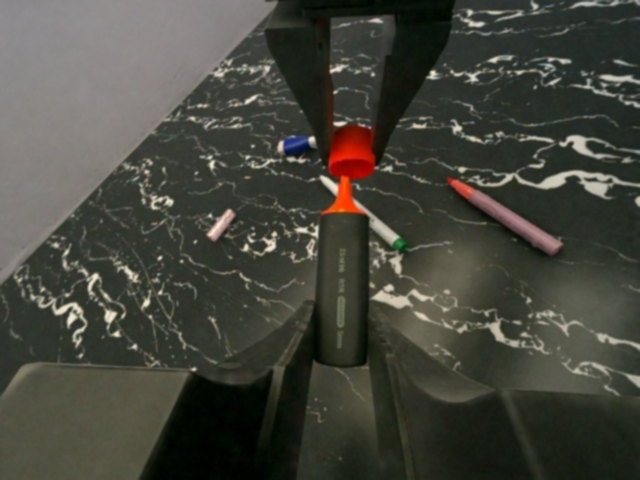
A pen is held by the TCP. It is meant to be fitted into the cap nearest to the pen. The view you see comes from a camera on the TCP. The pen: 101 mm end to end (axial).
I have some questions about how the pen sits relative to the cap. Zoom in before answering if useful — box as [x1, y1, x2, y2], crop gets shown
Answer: [270, 120, 380, 230]
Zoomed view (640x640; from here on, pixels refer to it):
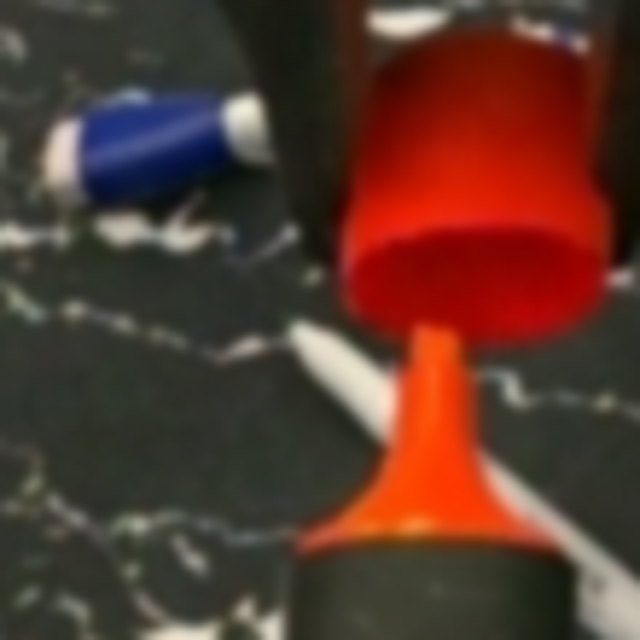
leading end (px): [437, 326]
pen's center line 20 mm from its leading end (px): [432, 505]
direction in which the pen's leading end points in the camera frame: [0.05, -0.93, 0.37]
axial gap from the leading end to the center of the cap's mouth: 0.0057 m
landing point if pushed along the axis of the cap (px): [438, 286]
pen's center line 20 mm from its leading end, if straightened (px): [430, 479]
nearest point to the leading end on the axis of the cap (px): [473, 327]

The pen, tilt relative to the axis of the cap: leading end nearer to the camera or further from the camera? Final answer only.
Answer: nearer

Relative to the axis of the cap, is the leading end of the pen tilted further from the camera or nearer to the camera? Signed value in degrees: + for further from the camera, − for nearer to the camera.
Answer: -12
